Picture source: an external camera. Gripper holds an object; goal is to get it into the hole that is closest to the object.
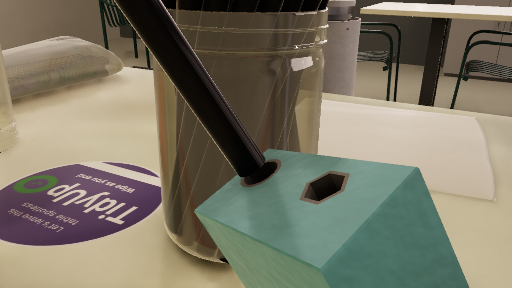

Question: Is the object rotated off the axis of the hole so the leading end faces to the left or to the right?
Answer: Right
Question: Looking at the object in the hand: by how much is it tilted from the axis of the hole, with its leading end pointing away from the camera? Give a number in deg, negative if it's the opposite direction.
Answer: 3
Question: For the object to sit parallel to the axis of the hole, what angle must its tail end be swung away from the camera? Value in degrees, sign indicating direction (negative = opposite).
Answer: 3
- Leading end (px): [251, 166]
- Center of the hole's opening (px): [260, 172]
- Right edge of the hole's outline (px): [277, 163]
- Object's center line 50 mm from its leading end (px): [169, 46]
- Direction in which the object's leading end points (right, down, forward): [0.51, 0.77, 0.39]
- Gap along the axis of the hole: 3.2 mm
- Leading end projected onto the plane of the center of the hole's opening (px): [255, 173]
